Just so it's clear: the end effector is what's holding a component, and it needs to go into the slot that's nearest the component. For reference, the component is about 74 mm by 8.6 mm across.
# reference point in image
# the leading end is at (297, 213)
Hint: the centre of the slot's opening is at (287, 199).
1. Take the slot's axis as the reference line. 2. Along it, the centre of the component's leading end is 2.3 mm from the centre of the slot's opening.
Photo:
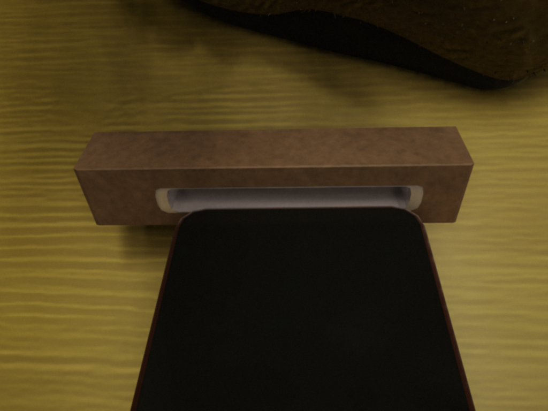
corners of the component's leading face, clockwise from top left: (191, 206), (406, 203), (402, 221), (195, 223)
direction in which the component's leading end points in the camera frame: [0.03, -0.71, 0.70]
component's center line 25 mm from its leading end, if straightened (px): (298, 276)
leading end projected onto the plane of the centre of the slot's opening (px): (297, 208)
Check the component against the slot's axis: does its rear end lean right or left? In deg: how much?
0°
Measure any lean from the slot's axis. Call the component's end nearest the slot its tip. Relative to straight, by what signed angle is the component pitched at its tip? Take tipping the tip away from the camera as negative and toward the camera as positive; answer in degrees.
+3°
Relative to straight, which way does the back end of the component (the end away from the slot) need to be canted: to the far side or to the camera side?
Camera side
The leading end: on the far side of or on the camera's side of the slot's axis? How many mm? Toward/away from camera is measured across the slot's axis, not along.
3.8 mm to the far side
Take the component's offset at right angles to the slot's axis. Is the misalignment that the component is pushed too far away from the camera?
Yes
